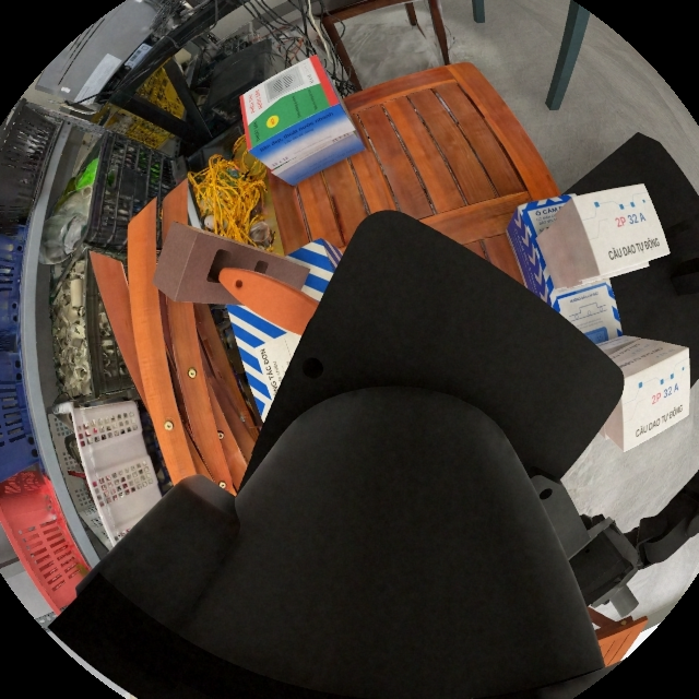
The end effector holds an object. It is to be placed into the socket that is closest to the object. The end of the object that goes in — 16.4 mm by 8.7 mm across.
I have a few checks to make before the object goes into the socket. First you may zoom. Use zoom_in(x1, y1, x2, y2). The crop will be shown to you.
zoom_in(200, 240, 340, 380)
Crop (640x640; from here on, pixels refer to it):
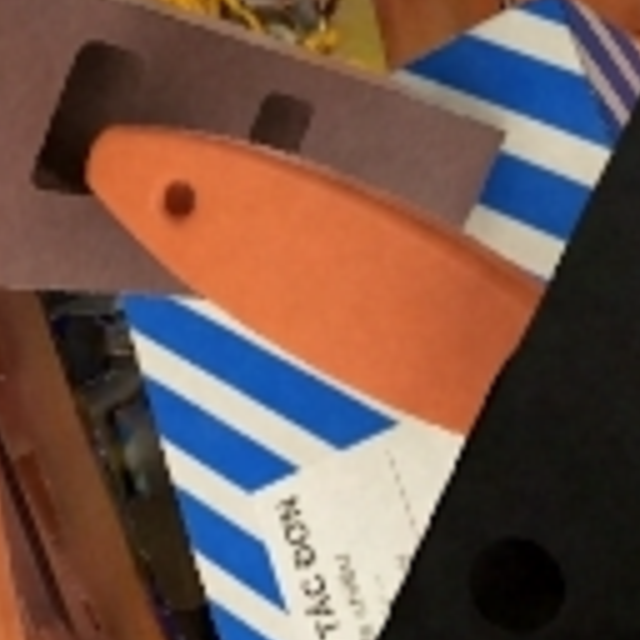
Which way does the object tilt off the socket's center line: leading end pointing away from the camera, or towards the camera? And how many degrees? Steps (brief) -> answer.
Leading end at [101, 150]
50 mm back along its center line: [427, 319]
If it were straight, that would be at [382, 309]
The difference has a component of 56.3 px away from the camera
At about 4.41 px/mm, that's 56.3 / 4.41 = 12.8 mm
Its rear end leans asin(12.8 / 50) = 15° that way, so its leading end points towards the camera
Answer: 15° towards
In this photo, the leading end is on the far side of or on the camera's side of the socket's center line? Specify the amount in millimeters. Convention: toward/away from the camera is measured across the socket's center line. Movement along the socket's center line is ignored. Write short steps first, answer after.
Leading end at [101, 150], socket at [88, 120]
Gap along the axis ≈ 2.7 mm
Pushed straight in, it lands at [89, 143]
Its miss has a component of 11.9 px away from the camera
Scale that way ≈ 5.37 px/mm
Offset = 11.9 / 5.37 = 2.2 mm
Answer: 2.2 mm to the far side
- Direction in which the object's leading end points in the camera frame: [-0.88, -0.47, 0.02]
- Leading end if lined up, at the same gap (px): [101, 126]
